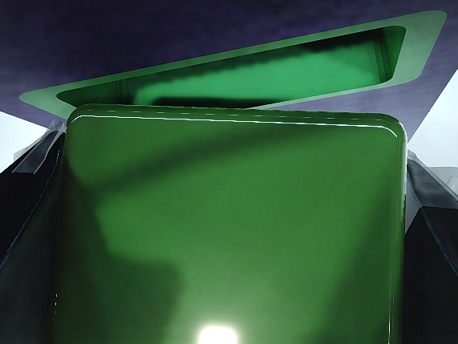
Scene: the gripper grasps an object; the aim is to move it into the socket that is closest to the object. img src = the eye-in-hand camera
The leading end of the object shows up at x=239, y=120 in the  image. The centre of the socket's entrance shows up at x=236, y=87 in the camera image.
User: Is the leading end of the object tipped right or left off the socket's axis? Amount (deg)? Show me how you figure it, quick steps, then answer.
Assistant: Leading end at x=239, y=120
30 mm back along its center line: x=225, y=333
If it were straight, that would be at x=266, y=335
The difference has a component of 41.5 px left
At about 7.32 px/mm, that's 41.5 / 7.32 = 5.7 mm
Its tail end leans asin(5.7 / 30) = 11° that way, so its leading end points right
=> 11° right
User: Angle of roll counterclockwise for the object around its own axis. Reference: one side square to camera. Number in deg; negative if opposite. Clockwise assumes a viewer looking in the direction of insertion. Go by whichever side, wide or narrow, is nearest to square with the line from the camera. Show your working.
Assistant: Across its leading end, its midline runs from x=99, y=115 to x=392, y=126
Square to the camera, that would run from x=92, y=111 to x=387, y=129
So it's rolled about 9° counterclockwise
=> 9
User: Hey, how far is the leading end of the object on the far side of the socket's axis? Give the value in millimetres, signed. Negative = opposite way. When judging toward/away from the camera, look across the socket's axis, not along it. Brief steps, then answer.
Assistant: Leading end at x=239, y=120, socket at x=236, y=87
Gap along the axis ≈ 4.8 mm
Pushed straight in, it lands at x=235, y=88
Its miss has a component of 1.0 px farther from the camera
Scale that way ≈ 2.1 px/mm
Offset = 1.0 / 2.1 = 0.5 mm
=> 0.5
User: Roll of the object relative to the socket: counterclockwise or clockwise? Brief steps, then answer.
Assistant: Across its leading end, its midline runs from x=99, y=115 to x=392, y=126
Matched to the socket, that would run from x=103, y=116 to x=393, y=124
So it's rolled about 4° clockwise
=> clockwise
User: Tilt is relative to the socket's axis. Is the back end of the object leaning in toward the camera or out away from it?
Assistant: away
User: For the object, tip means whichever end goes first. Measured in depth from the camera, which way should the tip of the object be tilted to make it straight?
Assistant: Away from the camera
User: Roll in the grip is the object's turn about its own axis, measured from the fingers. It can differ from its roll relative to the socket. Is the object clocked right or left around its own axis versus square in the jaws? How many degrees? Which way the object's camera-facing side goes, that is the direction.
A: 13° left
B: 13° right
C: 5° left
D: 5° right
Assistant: A
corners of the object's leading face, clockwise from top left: x=66, y=99, x=406, y=110, x=381, y=137, x=124, y=126
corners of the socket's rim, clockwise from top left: x=48, y=94, x=408, y=22, x=391, y=82, x=124, y=130
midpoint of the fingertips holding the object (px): x=228, y=183
